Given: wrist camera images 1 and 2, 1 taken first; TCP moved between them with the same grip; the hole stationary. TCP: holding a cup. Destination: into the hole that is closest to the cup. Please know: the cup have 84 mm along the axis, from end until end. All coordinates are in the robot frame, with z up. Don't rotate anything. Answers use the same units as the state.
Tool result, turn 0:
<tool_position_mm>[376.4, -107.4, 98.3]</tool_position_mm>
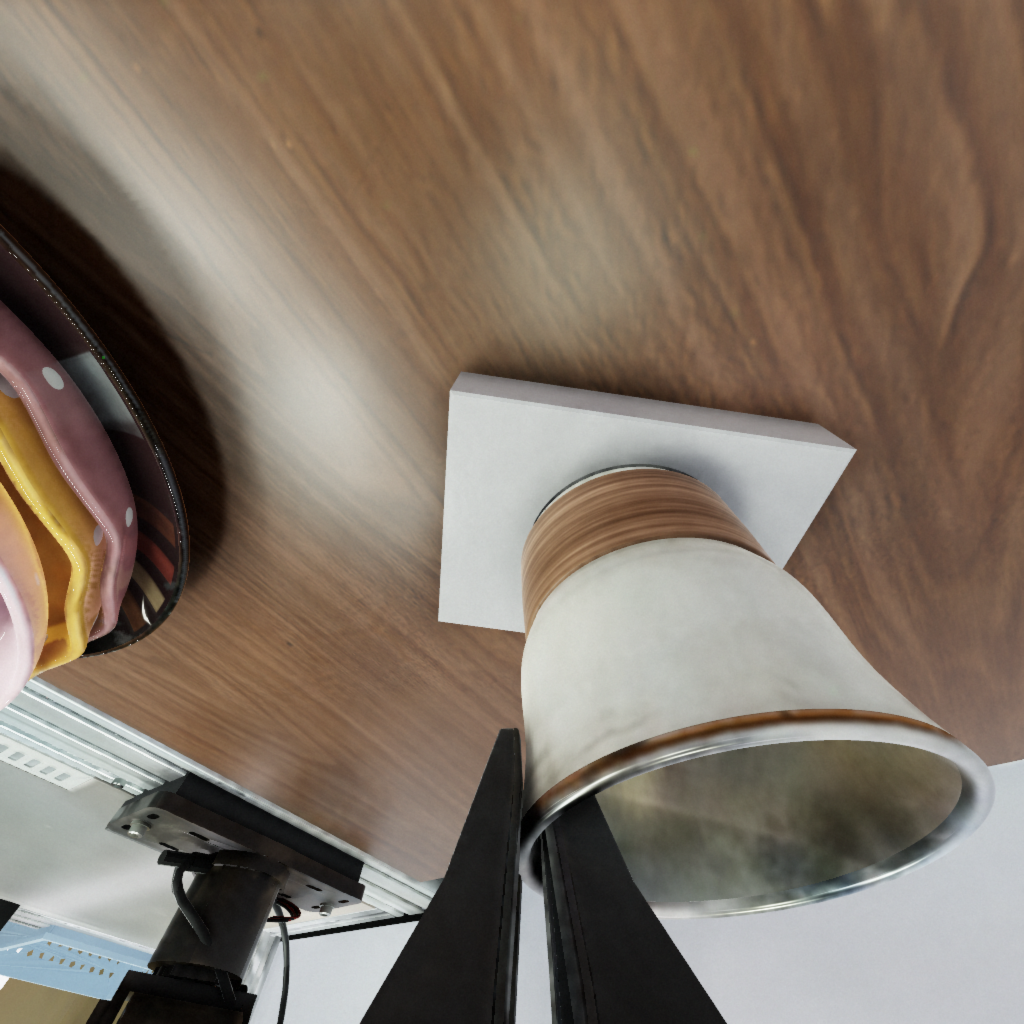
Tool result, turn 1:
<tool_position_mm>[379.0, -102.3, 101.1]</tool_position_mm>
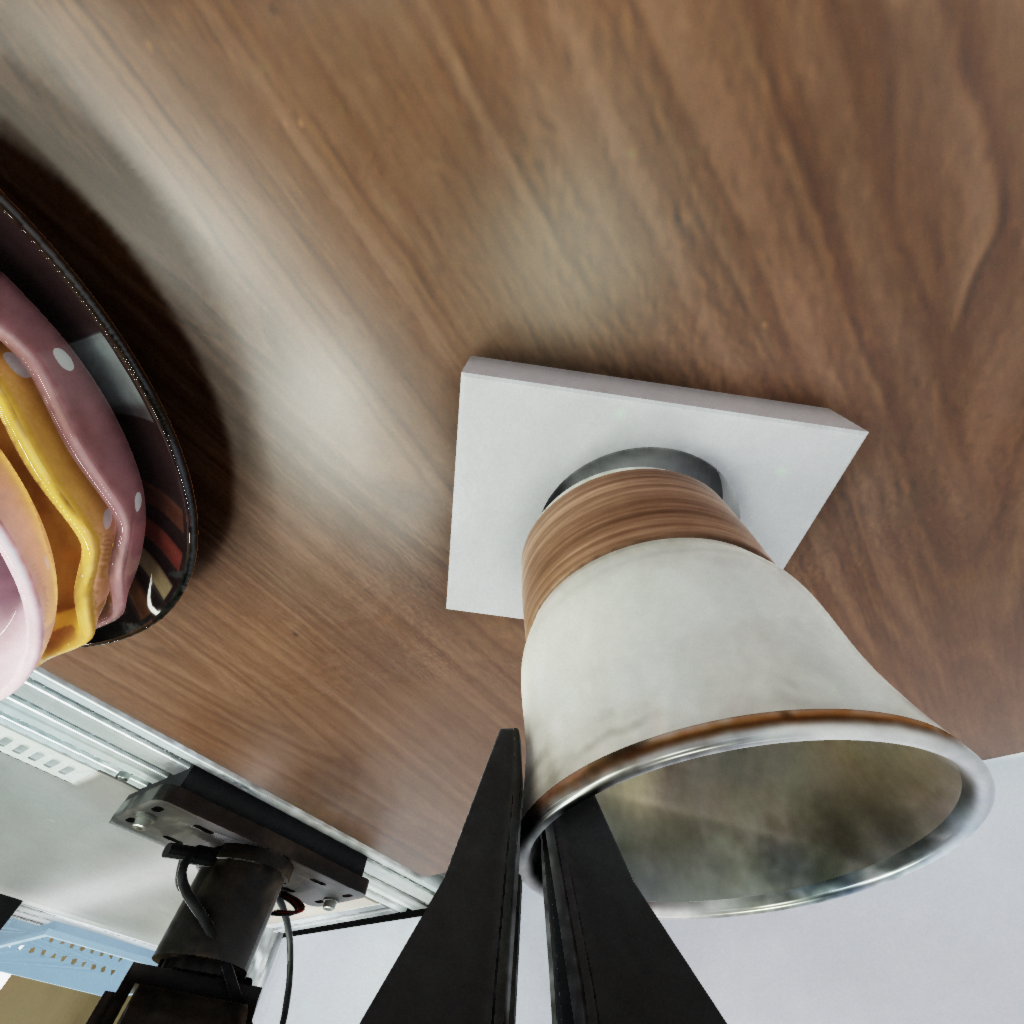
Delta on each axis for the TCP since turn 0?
[2.6, 5.1, 2.8]
